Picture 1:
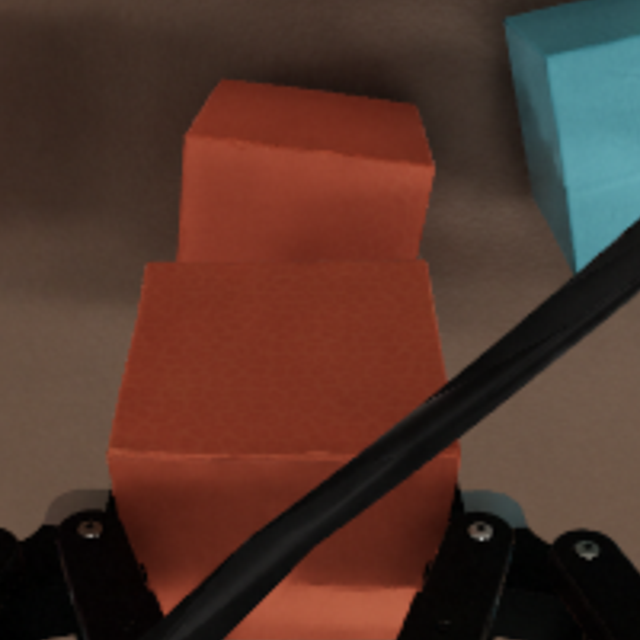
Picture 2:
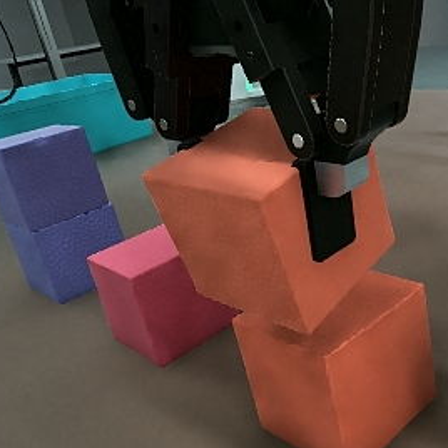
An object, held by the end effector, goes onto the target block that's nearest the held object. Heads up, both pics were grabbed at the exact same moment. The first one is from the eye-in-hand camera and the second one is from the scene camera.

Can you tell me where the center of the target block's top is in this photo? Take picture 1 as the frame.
[295, 269]
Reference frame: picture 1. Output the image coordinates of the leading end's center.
[287, 362]
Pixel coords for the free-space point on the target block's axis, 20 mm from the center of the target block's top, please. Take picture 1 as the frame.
[290, 307]
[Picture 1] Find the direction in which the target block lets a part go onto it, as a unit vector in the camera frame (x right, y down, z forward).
[0.05, -0.39, 0.92]
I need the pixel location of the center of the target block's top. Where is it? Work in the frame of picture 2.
[328, 300]
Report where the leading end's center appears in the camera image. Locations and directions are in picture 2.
[297, 269]
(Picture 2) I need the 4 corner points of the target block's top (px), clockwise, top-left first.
[230, 317], [332, 257], [425, 283], [323, 359]
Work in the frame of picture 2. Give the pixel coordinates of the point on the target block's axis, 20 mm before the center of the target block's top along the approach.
[320, 260]
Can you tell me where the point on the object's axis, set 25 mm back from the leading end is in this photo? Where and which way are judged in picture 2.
[281, 219]
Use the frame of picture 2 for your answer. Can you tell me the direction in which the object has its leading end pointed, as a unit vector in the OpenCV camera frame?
[0.19, 0.84, 0.51]
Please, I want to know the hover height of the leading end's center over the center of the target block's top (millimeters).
22.3
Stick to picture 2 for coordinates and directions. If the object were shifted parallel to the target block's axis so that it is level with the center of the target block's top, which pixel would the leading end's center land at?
[307, 315]
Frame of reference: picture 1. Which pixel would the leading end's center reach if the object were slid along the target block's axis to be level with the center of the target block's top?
[292, 316]
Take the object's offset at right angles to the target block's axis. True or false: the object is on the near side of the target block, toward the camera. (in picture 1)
False
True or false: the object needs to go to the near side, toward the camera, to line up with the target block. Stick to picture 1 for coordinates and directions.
True
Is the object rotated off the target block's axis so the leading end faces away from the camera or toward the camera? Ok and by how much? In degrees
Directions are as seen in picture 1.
9.6° toward
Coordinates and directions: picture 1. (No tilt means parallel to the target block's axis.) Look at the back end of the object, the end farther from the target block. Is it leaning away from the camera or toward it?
Away
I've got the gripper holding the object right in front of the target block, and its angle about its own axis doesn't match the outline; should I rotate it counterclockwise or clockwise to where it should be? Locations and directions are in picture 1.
Rotate it 6.2° clockwise.
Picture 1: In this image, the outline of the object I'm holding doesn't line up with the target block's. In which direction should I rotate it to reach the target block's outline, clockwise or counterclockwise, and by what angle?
Clockwise, 6.2°.
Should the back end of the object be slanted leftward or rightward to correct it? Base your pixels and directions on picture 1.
It should be slanted leftward.
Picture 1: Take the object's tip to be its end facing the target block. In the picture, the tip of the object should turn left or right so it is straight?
right
